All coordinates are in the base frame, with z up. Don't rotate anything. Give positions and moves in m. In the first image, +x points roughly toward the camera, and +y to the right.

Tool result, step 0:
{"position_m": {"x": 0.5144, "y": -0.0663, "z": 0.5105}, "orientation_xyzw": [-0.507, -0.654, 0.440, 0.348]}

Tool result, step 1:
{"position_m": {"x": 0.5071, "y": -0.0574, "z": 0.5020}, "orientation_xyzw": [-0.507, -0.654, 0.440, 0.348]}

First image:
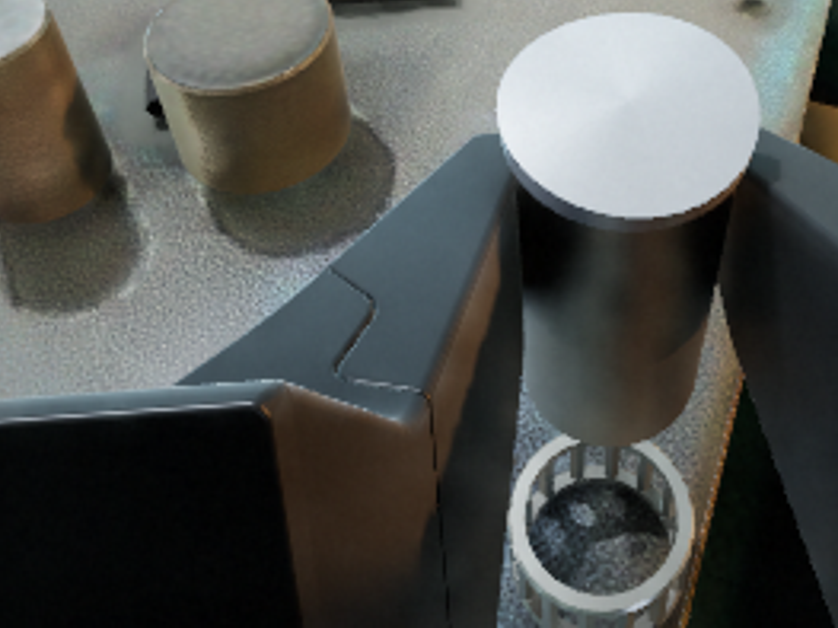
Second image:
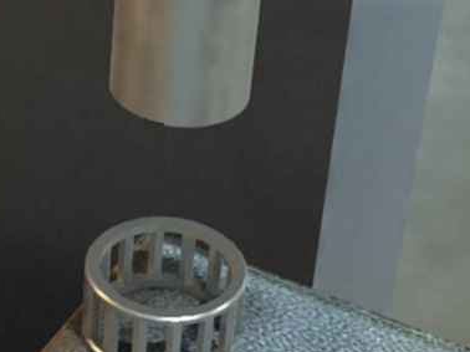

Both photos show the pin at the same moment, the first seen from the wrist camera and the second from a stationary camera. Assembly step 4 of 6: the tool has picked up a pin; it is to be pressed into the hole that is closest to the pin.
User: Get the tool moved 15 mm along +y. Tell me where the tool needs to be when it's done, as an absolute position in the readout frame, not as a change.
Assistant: {"x": 0.5071, "y": -0.0424, "z": 0.5020}
